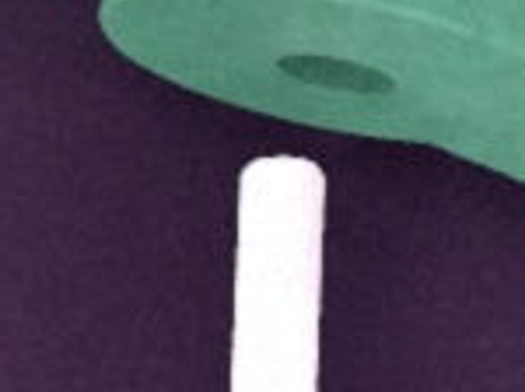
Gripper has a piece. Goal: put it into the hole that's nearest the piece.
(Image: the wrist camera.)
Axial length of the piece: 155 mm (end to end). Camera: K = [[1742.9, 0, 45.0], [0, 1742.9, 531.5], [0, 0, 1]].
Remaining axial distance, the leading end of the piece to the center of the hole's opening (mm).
10.0 mm
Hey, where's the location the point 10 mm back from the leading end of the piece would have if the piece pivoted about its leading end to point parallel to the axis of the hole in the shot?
[261, 260]
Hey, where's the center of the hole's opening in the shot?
[335, 74]
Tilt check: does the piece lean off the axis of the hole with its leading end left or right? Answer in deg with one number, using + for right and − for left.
-10
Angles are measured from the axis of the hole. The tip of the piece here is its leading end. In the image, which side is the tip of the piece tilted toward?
Left
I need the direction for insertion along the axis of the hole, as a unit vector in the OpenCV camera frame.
[0.22, -0.97, -0.03]
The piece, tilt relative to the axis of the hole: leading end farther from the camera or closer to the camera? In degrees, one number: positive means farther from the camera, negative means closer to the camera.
5
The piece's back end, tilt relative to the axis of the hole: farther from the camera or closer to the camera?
closer
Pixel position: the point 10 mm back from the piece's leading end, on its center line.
[279, 261]
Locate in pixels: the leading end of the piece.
[283, 166]
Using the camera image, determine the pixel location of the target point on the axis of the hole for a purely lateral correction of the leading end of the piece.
[313, 170]
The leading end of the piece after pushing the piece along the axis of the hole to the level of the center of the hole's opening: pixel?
[305, 71]
